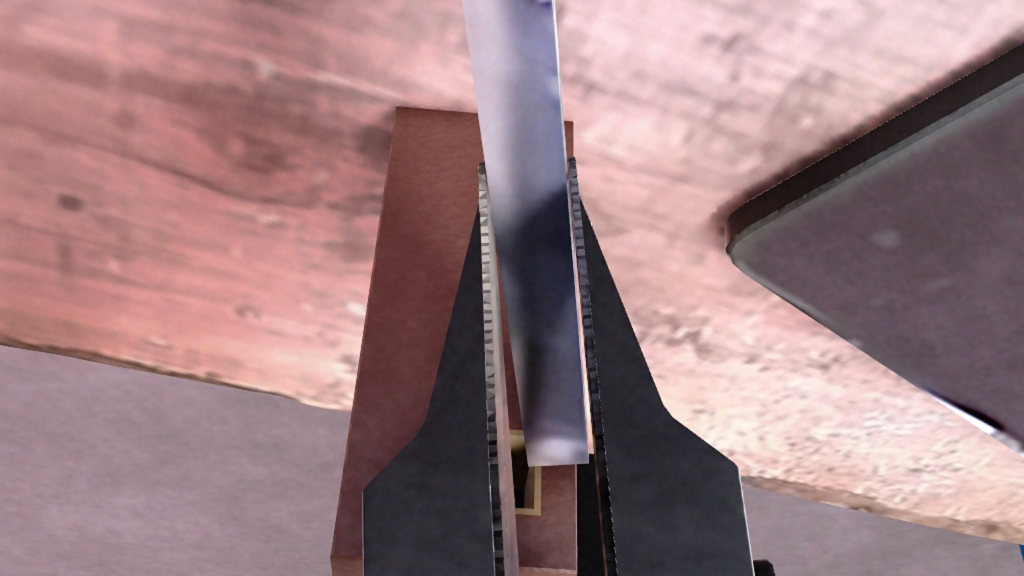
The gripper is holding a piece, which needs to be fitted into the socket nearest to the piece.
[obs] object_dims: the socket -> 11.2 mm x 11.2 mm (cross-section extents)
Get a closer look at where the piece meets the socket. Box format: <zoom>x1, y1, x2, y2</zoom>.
<zoom>360, 206, 730, 576</zoom>
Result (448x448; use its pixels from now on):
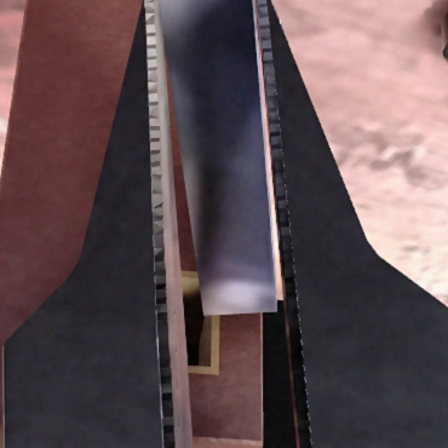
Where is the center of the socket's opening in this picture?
(163, 318)
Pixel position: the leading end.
(240, 285)
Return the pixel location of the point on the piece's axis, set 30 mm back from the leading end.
(217, 82)
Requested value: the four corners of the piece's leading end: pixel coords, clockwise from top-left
(204, 259), (275, 255), (277, 312), (203, 315)
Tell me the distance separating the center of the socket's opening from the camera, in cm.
14.7 cm
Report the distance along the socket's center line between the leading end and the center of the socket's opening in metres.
0.0077 m
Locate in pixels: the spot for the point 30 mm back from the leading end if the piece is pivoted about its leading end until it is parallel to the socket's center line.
(280, 123)
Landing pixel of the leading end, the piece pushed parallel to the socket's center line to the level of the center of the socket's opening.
(231, 318)
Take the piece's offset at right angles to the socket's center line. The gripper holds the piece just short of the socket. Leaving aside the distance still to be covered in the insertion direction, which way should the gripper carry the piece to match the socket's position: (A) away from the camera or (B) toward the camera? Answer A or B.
B
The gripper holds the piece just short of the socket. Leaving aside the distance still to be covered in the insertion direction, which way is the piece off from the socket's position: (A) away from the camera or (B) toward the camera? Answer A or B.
A
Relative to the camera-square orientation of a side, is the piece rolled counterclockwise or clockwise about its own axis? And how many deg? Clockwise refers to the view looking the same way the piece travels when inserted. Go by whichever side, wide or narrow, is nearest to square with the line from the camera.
Clockwise, 4°
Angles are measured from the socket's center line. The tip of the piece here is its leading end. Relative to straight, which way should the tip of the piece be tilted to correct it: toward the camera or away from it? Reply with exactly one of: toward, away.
away
